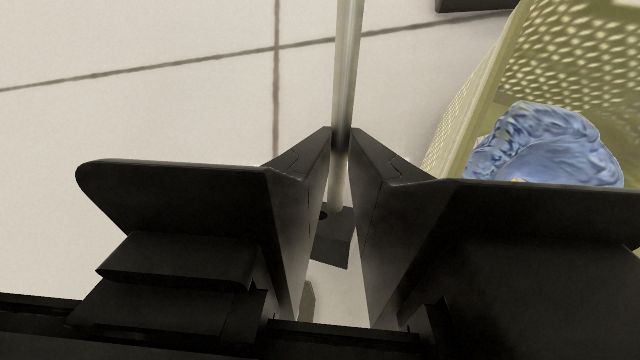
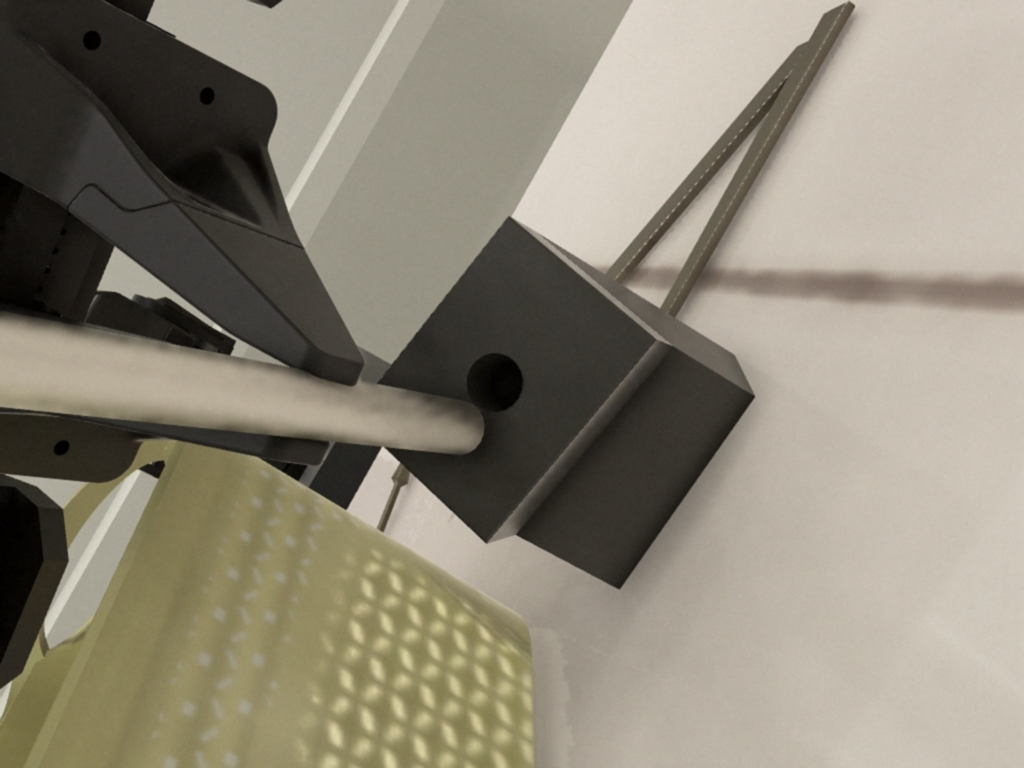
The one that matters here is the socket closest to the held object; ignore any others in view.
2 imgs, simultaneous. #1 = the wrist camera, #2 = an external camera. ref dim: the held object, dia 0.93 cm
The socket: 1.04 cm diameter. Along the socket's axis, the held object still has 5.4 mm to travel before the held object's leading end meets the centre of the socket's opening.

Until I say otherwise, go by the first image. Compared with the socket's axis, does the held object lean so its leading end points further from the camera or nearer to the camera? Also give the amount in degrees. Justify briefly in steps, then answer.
If it were straight, the held object would be seen about 60° from end-on
It's seen about 50° from end-on
Its tail end leans 60 - 50 = 10° nearer to the camera, so its leading end points further from the camera
So: further, 10°
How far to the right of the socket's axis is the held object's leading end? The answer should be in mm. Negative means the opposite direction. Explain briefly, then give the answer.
Leading end at (334, 208), socket at (319, 215)
Gap along the axis ≈ 5.4 mm
Pushed straight in, it lands at (333, 216)
Its miss has a component of 14.9 px to the right
Scale that way ≈ 1.66 px/mm
Offset = 14.9 / 1.66 = 9.0 mm
So: 9.0
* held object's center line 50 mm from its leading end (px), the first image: (341, 124)
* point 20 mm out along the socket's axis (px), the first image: (320, 184)
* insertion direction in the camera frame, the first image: [-0.04, 0.92, 0.39]
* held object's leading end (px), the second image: (463, 428)
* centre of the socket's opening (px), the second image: (494, 382)
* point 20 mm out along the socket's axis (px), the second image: (455, 378)
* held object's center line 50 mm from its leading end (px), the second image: (286, 401)
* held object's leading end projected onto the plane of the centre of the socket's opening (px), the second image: (473, 428)
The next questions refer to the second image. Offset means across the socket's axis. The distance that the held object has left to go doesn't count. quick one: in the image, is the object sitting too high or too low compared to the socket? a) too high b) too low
b
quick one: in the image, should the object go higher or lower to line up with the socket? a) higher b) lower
a
